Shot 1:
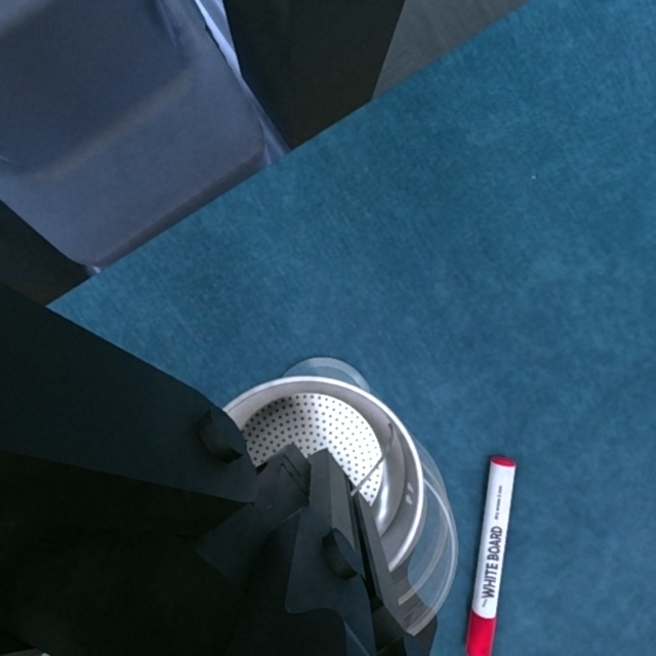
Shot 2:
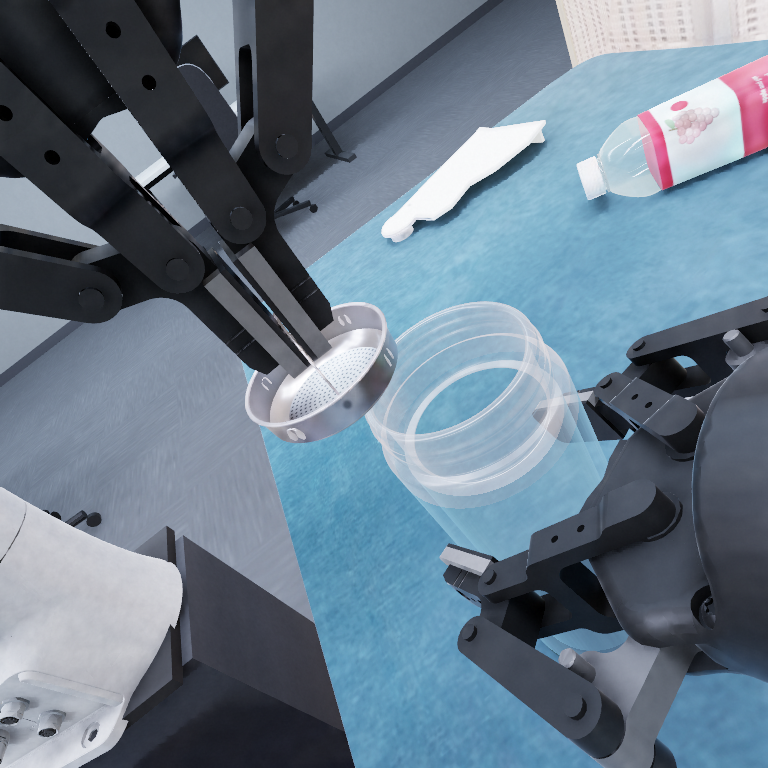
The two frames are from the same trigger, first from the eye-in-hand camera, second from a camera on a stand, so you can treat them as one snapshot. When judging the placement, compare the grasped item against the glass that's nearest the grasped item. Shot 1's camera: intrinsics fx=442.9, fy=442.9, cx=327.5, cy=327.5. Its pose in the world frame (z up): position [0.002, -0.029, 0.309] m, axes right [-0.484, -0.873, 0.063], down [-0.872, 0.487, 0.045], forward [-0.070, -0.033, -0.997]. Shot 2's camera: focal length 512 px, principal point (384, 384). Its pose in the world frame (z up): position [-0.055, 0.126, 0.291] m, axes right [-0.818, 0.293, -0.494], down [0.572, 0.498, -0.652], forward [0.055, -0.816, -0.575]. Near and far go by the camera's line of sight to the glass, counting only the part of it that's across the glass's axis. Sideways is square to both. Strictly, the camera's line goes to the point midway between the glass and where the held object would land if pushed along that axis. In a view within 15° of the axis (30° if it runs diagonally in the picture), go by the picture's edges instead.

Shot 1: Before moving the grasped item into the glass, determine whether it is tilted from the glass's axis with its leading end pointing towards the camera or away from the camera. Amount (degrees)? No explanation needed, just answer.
towards, 0.7 deg

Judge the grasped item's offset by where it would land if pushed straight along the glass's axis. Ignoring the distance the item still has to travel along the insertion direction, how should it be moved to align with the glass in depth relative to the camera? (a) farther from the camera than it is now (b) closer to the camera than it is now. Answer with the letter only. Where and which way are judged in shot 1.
a

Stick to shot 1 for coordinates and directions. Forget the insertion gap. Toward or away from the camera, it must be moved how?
Away from the camera
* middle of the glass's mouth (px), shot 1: (351, 554)
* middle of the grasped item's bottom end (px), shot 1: (305, 468)
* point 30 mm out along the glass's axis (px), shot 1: (367, 633)
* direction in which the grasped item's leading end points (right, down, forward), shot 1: [-0.06, -0.06, 1.00]
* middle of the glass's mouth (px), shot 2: (441, 364)
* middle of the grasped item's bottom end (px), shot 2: (338, 390)
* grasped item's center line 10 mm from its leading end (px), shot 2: (321, 369)
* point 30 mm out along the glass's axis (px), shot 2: (397, 295)
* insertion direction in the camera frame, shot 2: [0.49, 0.65, 0.58]
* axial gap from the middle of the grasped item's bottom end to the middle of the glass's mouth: 13.0 mm
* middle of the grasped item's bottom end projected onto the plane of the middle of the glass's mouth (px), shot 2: (359, 415)
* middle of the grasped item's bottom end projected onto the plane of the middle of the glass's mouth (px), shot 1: (305, 451)

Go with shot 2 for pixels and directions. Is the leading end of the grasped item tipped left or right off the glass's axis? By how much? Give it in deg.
left, 0.4 deg
